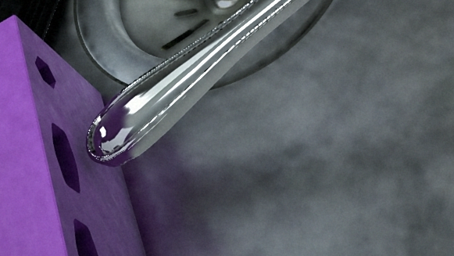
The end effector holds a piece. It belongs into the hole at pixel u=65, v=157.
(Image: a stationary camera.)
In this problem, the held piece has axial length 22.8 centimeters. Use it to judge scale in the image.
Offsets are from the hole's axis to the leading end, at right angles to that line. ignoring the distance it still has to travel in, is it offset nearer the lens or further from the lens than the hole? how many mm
further from the lens, 14.5 mm
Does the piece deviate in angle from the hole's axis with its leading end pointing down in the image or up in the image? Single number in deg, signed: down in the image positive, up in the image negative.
9
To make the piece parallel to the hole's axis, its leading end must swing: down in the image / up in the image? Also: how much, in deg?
9° up
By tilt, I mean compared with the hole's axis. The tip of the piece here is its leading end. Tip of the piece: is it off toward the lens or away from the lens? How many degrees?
Away from the lens, 16°
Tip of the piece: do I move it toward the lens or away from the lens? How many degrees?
Toward the lens, 16°
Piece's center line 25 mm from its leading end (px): (148, 107)
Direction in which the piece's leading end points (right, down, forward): [-0.71, 0.57, 0.41]
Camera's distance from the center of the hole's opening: 23.8 cm
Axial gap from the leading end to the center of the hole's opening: 3.0 mm
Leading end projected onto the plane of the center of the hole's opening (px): (84, 157)
